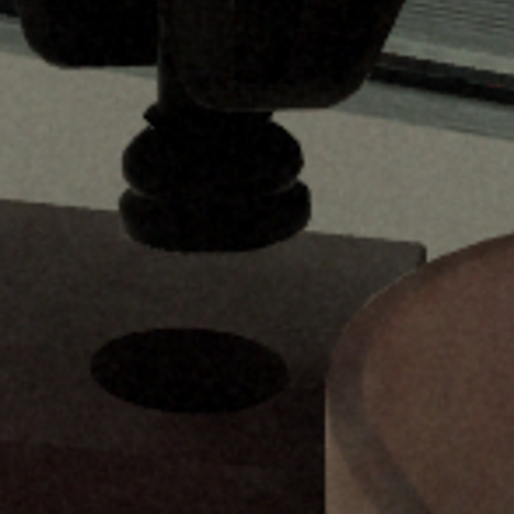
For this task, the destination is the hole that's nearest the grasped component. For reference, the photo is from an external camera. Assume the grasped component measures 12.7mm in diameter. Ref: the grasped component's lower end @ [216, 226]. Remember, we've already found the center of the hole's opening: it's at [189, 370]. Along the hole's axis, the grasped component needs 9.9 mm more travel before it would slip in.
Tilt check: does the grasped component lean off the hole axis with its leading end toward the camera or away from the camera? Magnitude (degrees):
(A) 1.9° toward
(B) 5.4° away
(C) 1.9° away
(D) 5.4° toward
D

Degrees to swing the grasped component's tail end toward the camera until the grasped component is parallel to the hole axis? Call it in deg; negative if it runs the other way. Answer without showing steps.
5.4

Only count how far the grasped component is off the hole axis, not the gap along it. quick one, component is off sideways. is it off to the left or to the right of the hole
to the right

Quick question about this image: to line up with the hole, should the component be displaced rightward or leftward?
It should be displaced leftward.

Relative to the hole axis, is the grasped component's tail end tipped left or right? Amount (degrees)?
left, 5.6°

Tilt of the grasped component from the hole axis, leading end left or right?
right

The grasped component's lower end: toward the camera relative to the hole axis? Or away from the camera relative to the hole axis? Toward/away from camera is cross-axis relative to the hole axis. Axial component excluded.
away
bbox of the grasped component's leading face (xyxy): [120, 196, 311, 257]
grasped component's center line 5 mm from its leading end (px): [211, 154]
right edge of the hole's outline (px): [289, 375]
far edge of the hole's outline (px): [191, 327]
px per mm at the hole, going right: 15.0
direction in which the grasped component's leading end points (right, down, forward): [0.02, 0.91, 0.41]
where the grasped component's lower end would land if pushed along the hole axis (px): [210, 361]
